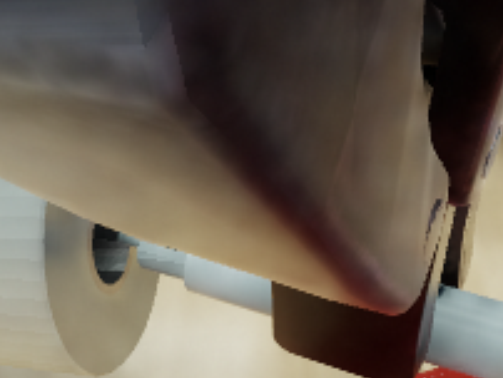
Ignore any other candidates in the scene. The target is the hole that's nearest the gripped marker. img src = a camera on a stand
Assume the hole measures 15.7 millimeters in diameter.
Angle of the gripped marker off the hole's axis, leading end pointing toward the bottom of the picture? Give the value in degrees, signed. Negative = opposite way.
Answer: -12
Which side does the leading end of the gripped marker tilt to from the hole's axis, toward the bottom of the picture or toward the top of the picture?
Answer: Up
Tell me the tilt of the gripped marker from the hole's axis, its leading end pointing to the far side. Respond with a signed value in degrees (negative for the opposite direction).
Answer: +4
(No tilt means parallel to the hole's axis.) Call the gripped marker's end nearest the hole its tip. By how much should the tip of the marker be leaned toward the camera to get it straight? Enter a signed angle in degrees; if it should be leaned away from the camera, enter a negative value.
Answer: 4°
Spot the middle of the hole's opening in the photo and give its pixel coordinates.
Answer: (112, 241)
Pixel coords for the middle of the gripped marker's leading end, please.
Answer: (118, 235)
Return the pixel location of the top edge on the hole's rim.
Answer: (113, 195)
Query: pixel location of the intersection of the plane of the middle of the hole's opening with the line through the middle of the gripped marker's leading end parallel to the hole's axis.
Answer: (112, 235)
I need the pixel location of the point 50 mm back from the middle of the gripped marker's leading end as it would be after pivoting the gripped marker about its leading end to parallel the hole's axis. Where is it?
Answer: (415, 245)
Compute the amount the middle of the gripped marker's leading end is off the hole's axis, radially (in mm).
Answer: 1.0 mm
